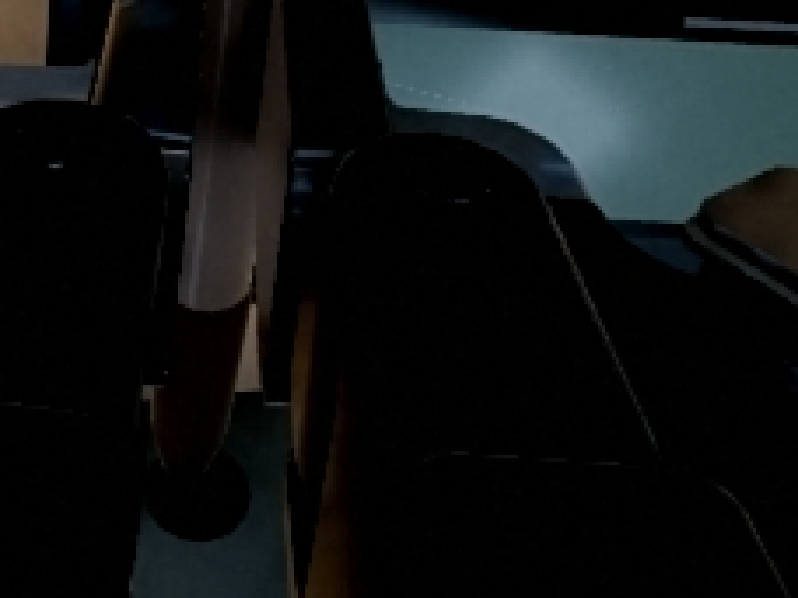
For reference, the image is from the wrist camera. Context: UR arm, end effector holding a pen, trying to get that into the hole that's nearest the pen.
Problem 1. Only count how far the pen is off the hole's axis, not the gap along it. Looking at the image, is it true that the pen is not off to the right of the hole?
Yes
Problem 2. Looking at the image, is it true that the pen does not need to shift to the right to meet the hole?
No
